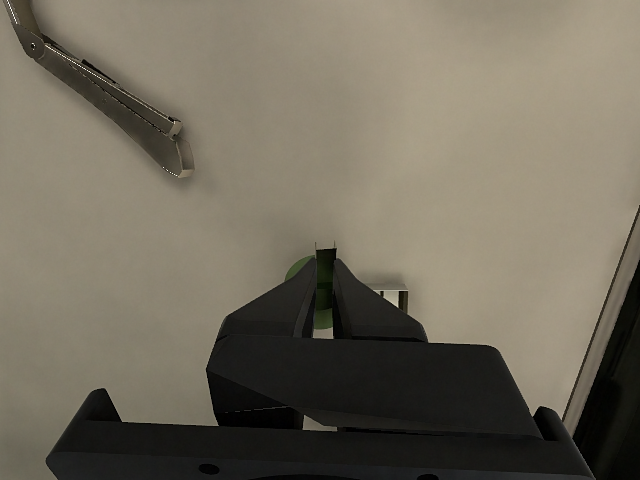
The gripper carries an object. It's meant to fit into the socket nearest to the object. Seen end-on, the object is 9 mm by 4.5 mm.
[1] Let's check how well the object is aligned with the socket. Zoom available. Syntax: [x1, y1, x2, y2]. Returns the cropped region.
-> [270, 220, 370, 320]
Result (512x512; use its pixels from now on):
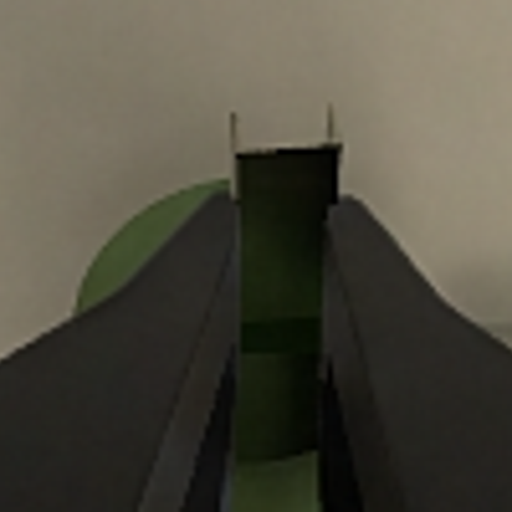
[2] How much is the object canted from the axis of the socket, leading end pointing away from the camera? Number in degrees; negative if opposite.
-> 0.0
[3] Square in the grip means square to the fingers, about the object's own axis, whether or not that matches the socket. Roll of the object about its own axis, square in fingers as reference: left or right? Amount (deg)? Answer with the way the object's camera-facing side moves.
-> right, 8.9 degrees
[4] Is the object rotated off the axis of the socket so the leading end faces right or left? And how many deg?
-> left, 3.7 degrees
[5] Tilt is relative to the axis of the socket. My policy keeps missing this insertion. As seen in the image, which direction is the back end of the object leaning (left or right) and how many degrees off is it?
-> Right, 3.7 degrees
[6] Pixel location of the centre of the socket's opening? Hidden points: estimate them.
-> (247, 310)
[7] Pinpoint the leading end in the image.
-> (281, 299)
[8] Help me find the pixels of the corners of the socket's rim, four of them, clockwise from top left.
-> (176, 270), (321, 269), (321, 353), (170, 354)
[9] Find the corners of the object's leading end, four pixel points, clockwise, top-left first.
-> (231, 284), (324, 276), (330, 314), (237, 323)
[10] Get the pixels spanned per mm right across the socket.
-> 10.4
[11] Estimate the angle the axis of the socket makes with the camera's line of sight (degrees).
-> 35.0 degrees
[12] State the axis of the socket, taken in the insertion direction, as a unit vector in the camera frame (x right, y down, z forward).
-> [0.06, 0.66, 0.75]
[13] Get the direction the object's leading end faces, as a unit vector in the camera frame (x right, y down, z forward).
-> [-0.01, 0.67, 0.74]
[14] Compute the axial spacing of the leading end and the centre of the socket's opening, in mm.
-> 1.4 mm
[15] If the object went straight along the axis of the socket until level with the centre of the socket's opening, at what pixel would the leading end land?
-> (281, 307)
